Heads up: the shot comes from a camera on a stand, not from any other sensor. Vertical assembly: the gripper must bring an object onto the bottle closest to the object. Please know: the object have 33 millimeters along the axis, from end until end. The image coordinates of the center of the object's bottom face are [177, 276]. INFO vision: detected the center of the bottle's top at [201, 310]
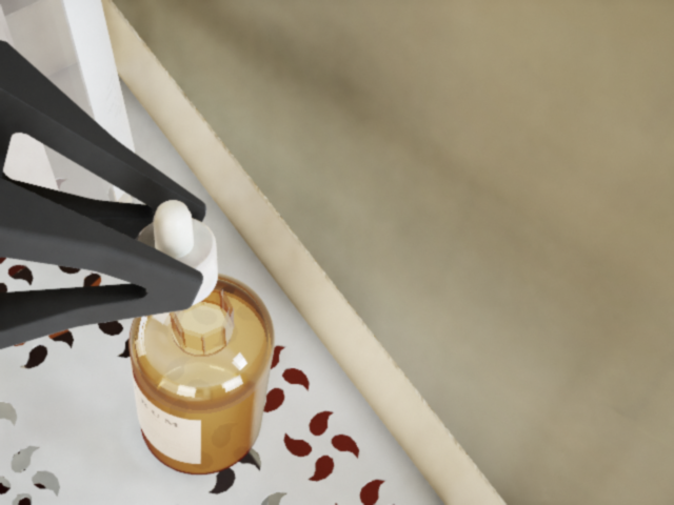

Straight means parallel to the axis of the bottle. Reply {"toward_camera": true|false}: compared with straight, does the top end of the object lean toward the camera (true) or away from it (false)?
{"toward_camera": false}
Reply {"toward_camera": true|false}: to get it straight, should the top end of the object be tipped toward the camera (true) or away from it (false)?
{"toward_camera": true}
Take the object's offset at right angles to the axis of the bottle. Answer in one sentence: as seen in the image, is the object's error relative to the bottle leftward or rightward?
Its error is leftward.
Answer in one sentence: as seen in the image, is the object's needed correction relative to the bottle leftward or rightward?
Its needed correction is rightward.
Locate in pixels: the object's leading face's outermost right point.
[218, 272]
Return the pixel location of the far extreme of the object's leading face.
[174, 246]
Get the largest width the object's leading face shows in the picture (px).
82
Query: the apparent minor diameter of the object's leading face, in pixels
62
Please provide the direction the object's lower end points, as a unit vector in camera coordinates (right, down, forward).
[0.00, 0.65, 0.76]
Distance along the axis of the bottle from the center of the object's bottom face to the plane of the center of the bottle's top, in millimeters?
22.4 mm
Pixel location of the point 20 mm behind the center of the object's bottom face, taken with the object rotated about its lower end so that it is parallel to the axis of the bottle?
[173, 243]
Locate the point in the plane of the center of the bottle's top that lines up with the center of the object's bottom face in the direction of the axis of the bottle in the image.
[181, 310]
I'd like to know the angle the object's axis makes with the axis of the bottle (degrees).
12
